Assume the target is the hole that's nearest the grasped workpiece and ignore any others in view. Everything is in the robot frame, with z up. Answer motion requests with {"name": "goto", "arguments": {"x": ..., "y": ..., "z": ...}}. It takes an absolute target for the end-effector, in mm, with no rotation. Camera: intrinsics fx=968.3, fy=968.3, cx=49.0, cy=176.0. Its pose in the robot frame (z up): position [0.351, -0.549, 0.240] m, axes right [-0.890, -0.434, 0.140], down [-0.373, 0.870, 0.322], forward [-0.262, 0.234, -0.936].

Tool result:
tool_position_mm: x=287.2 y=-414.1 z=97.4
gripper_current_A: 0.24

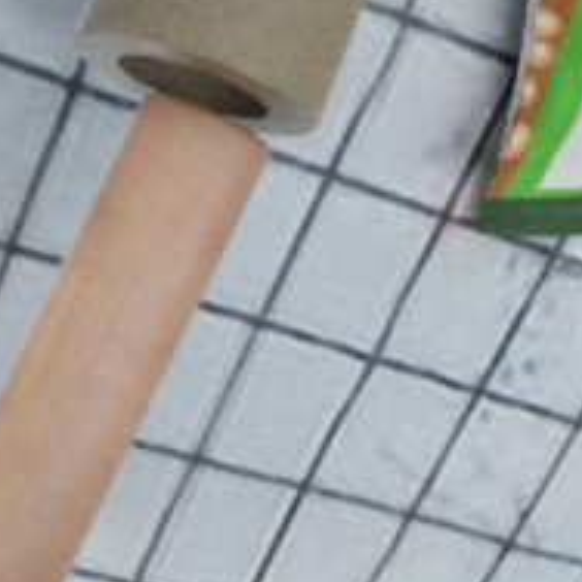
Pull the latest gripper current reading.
0.24 A
